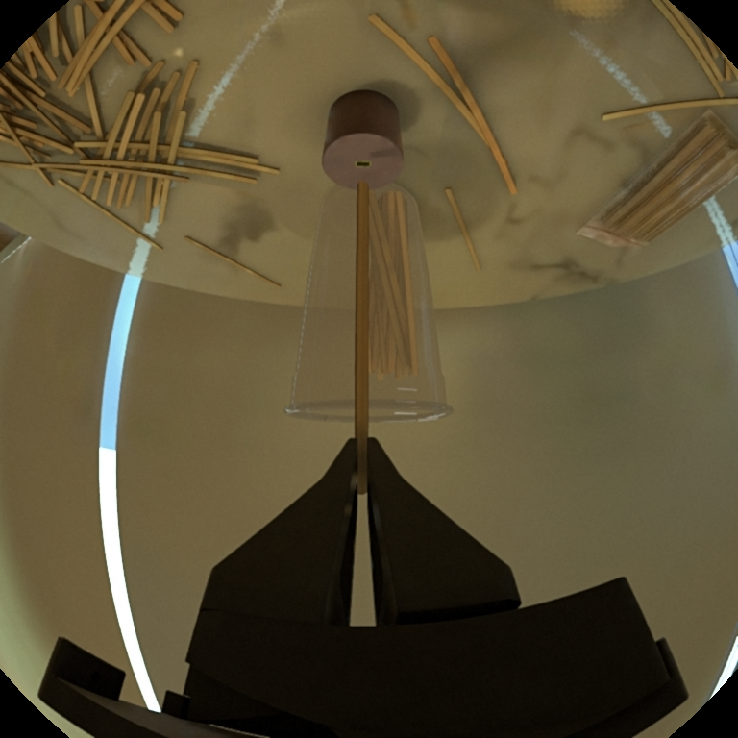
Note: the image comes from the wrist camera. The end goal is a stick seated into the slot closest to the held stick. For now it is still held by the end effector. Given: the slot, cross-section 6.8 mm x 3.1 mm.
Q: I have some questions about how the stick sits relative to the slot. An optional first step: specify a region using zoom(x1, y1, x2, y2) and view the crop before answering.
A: zoom(300, 130, 400, 230)
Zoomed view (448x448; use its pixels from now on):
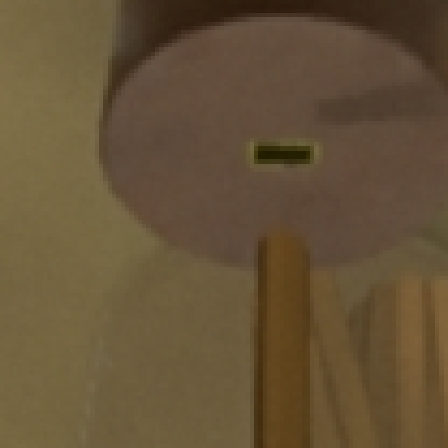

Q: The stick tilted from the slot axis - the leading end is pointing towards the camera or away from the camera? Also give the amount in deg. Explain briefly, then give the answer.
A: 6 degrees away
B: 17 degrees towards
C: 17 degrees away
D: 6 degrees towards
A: If it were straight, the stick would be seen about 44° from end-on
It's seen about 50° from end-on
Its rear end leans 50 - 44 = 6° away from the camera, so its leading end points towards the camera
Final answer: D

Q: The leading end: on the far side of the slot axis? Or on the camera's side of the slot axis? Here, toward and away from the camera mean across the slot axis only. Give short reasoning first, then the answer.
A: Leading end at (283, 234), slot at (282, 154)
Gap along the axis ≈ 17.3 mm
Pushed straight in, it lands at (285, 130)
Its miss has a component of 24.0 px towards the camera
Scale that way ≈ 6.45 px/mm
Offset = 24.0 / 6.45 = 3.7 mm
Final answer: Camera's side

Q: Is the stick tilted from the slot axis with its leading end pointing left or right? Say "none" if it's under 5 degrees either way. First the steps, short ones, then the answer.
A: Leading end at (283, 234)
20 mm back along its center line: (281, 388)
If it were straight, that would be at (281, 377)
The difference has a component of 0.6 px right
At about 10.5 px/mm, that's 0.6 / 10.5 = 0.1 mm
Its rear end leans asin(0.1 / 20) = 0° that way
Final answer: none

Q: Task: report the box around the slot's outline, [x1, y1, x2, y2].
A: [251, 143, 314, 165]

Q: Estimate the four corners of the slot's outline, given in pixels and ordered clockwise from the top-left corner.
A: (252, 143), (314, 145), (313, 165), (251, 163)

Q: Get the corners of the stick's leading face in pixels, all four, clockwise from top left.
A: (264, 226), (307, 235), (302, 243), (260, 233)

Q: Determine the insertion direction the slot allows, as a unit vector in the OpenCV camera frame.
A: [0.00, -0.98, 0.22]

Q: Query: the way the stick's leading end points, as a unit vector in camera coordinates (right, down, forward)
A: [0.00, -0.99, 0.13]
